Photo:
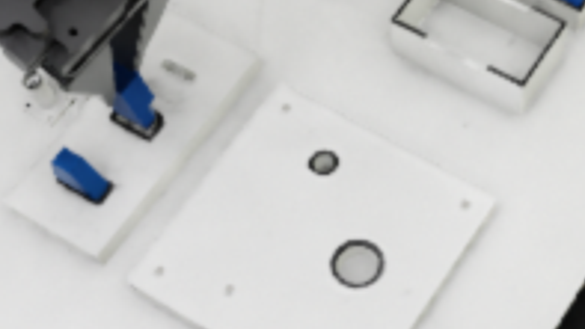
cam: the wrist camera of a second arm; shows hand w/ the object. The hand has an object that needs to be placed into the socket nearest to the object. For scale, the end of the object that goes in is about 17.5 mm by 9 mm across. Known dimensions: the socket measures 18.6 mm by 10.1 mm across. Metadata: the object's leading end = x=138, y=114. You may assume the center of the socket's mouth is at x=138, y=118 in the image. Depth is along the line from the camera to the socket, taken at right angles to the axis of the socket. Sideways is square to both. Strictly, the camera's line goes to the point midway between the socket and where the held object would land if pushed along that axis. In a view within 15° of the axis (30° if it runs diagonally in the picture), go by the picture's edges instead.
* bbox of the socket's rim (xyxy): [114, 104, 157, 135]
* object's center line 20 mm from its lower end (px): x=116, y=81
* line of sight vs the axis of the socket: 40°
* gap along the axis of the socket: 0.42 cm
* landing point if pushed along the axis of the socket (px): x=142, y=120
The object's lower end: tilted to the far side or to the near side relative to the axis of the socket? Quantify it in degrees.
near side, 4°
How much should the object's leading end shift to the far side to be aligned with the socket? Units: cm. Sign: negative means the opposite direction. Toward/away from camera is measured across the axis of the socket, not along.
+0.17
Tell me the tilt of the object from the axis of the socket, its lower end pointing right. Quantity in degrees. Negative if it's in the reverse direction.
+3
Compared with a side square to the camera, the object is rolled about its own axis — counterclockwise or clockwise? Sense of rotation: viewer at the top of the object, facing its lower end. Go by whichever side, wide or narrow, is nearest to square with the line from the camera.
counterclockwise
